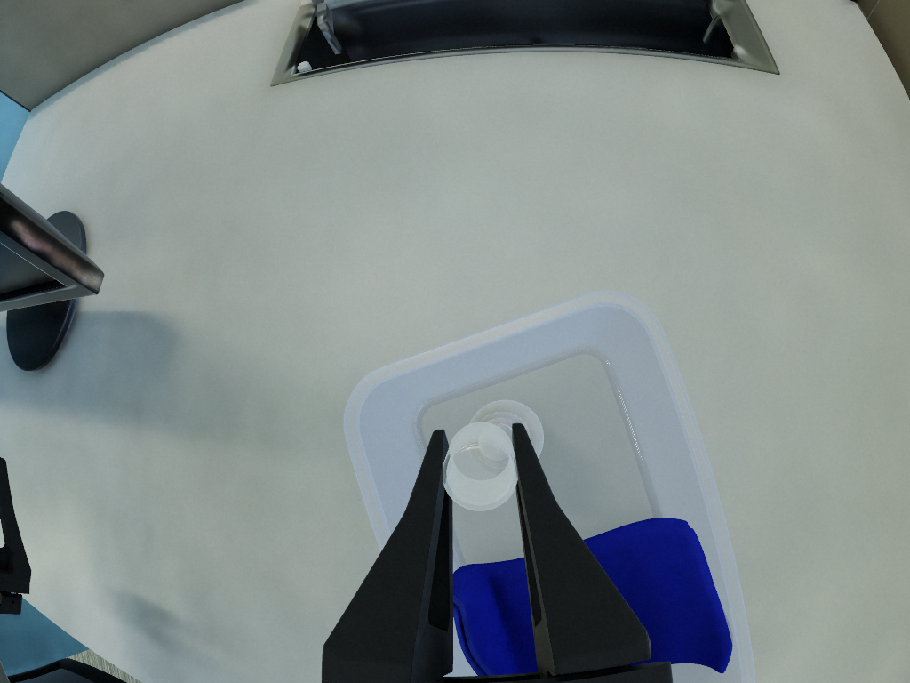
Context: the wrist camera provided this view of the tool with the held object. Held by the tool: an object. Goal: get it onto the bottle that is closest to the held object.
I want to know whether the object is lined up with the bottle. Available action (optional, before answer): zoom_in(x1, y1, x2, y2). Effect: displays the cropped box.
zoom_in(410, 390, 530, 510)
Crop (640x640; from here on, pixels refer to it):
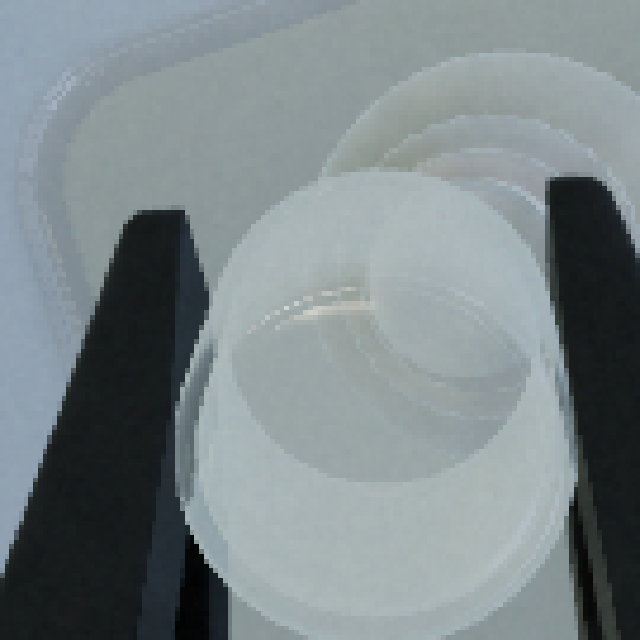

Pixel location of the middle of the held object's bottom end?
(382, 336)

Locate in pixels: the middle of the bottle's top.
(465, 278)

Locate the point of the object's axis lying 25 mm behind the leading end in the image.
(376, 455)

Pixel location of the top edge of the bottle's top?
(464, 177)

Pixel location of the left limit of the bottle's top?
(364, 279)

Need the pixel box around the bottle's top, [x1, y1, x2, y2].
[364, 177, 565, 379]

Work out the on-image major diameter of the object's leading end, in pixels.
344 px

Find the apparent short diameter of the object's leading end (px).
330 px

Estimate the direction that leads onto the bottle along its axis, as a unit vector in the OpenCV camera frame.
[0.17, 0.18, 0.97]

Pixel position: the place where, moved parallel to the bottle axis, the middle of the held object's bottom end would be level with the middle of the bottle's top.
(402, 325)

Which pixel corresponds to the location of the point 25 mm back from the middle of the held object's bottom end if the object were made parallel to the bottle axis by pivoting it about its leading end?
(327, 365)

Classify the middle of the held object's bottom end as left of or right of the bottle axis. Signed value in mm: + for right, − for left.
-4.2

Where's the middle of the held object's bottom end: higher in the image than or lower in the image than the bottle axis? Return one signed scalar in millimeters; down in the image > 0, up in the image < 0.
3.1

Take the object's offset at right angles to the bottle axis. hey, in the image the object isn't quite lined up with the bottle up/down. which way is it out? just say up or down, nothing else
down

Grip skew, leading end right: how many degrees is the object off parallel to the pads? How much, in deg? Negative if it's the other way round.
-0.4

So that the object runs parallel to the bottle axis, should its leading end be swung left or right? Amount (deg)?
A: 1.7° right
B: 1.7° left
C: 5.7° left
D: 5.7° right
D

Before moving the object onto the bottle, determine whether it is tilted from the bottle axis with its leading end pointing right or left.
left

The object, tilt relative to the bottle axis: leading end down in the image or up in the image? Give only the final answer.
up

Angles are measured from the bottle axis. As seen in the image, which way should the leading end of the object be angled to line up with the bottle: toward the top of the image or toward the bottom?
bottom

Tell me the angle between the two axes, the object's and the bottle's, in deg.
12.5°
